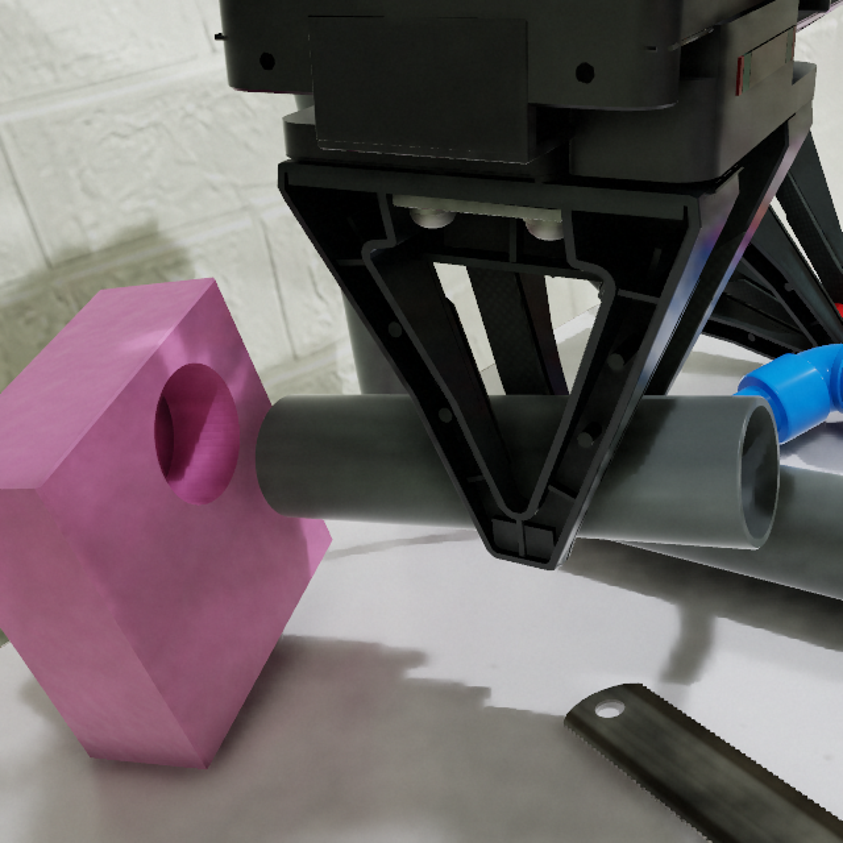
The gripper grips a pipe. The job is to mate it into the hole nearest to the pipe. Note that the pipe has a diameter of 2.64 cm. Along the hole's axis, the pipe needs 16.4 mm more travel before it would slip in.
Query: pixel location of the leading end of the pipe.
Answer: (293, 455)
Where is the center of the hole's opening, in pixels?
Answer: (199, 433)
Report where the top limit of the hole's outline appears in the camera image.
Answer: (196, 362)
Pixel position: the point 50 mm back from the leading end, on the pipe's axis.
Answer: (500, 463)
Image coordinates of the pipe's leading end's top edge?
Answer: (293, 394)
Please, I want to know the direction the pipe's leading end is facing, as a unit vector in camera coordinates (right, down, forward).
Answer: [-0.86, -0.01, 0.52]
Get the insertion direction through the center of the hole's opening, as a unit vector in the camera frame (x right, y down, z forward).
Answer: [-0.90, 0.04, 0.43]
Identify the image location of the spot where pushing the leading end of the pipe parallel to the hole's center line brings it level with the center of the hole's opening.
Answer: (229, 457)
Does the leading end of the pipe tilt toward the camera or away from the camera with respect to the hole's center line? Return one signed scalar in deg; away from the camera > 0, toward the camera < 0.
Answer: 6
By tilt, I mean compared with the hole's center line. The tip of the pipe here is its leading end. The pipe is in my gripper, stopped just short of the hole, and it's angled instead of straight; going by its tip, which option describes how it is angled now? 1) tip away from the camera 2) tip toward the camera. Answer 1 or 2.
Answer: 1
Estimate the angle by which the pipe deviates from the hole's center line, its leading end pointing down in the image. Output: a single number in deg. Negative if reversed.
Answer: -3
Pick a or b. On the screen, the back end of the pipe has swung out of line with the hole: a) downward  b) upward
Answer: a
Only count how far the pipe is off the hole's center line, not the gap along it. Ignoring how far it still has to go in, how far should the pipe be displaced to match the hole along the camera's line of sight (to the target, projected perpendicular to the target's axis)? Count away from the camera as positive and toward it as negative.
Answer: -10.8 mm
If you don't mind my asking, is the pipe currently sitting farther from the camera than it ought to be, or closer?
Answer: farther
